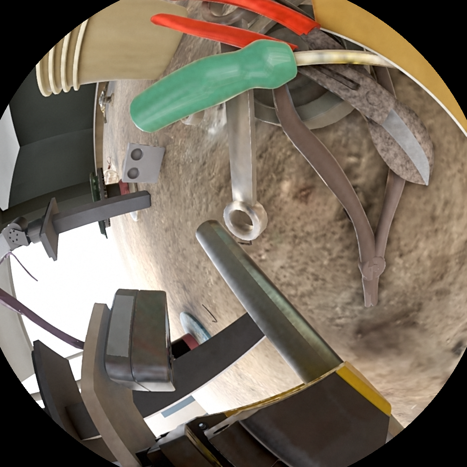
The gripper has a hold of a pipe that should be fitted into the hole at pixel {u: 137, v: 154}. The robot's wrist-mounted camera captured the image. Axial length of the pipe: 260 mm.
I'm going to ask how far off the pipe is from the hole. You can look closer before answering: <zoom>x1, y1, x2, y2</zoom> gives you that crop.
<zoom>80, 60, 340, 320</zoom>
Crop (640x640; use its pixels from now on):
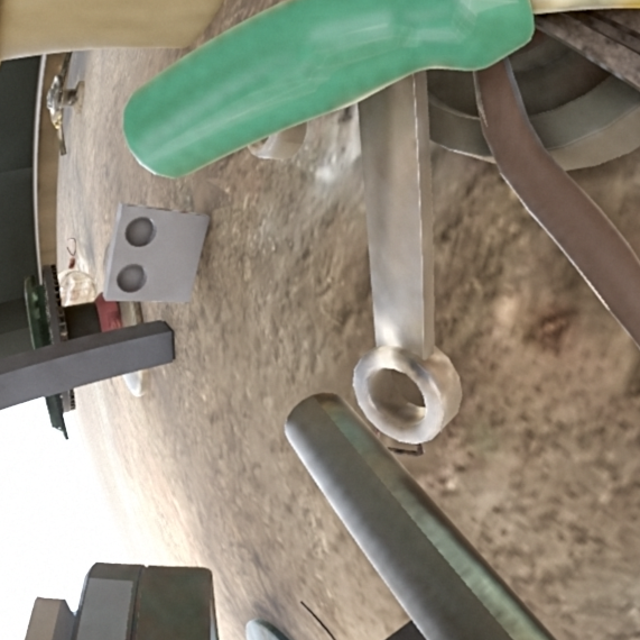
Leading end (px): (316, 419)
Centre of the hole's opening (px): (140, 232)
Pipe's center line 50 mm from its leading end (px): (386, 509)
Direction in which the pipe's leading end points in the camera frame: [-0.52, -0.57, 0.64]
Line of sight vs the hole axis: 18°
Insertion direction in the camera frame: [-0.66, -0.54, 0.53]

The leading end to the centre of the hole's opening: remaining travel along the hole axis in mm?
Unclear at this size: probably 261 to 301 mm. A closer look would help.
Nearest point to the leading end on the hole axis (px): (329, 381)
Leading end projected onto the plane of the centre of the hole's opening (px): (136, 250)

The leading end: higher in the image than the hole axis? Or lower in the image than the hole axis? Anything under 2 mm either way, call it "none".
Lower

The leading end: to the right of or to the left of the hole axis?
Left

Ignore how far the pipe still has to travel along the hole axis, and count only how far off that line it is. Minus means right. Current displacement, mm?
7.4 mm

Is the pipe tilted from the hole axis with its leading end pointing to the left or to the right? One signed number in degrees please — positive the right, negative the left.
10
